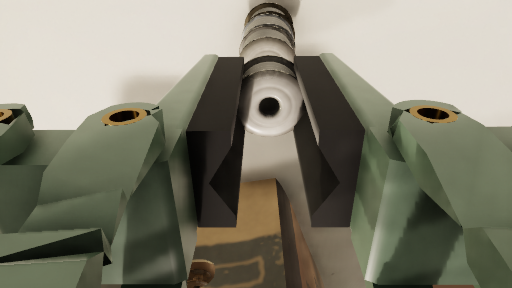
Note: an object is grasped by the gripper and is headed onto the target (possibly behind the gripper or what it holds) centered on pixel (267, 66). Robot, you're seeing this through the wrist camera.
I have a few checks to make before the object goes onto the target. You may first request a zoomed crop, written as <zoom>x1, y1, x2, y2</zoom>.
<zoom>180, 0, 340, 160</zoom>
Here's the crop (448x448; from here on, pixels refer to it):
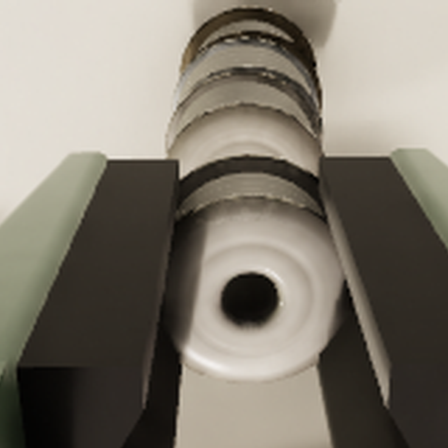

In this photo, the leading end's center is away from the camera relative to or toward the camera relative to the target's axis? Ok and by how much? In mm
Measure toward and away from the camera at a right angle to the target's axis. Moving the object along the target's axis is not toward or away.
4.2 mm toward

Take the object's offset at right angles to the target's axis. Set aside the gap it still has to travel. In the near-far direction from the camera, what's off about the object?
It's too near the camera.

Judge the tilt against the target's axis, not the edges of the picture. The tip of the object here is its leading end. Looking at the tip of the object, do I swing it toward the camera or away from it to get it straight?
Toward
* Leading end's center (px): x=248, y=245
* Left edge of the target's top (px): x=161, y=191
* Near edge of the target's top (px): x=241, y=106
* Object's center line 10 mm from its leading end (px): x=250, y=291
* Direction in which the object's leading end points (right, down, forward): [0.01, -0.60, 0.80]
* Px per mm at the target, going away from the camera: 6.9
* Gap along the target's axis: 21.5 mm
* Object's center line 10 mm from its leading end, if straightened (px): x=250, y=297
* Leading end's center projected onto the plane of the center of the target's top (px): x=244, y=157
